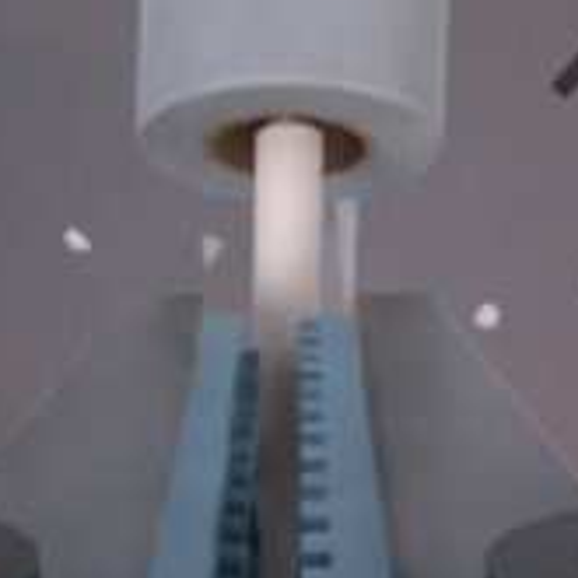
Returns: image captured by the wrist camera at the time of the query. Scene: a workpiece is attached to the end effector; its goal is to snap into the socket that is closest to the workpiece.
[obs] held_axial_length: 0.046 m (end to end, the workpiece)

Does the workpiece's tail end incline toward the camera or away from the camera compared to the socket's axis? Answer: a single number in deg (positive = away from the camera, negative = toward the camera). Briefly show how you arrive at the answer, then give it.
Leading end at [289, 128]
20 mm back along its center line: [283, 448]
If it were straight, that would be at [278, 446]
The difference has a component of 2.0 px away from the camera
At about 3.7 px/mm, that's 2.0 / 3.7 = 0.5 mm
Its tail end leans asin(0.5 / 20) = 1° that way, so its leading end points toward the camera
So: 1
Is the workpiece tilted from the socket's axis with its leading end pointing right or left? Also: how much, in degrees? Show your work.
Leading end at [289, 128]
20 mm back along its center line: [283, 448]
If it were straight, that would be at [278, 446]
The difference has a component of 5.0 px right
At about 15.98 px/mm, that's 5.0 / 15.98 = 0.3 mm
Its tail end leans asin(0.3 / 20) = 1° that way, so its leading end points left
So: Left, 1 deg
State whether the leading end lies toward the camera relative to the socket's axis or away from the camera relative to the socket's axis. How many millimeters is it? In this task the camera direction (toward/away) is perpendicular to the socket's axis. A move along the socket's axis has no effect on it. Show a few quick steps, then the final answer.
Leading end at [289, 128], socket at [288, 148]
Gap along the axis ≈ 0.2 mm
Pushed straight in, it lands at [289, 126]
Its miss has a component of 22.2 px toward the camera
Scale that way ≈ 6.26 px/mm
Offset = 22.2 / 6.26 = 3.5 mm
So: Toward, 3.5 mm
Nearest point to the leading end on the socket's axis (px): [288, 151]
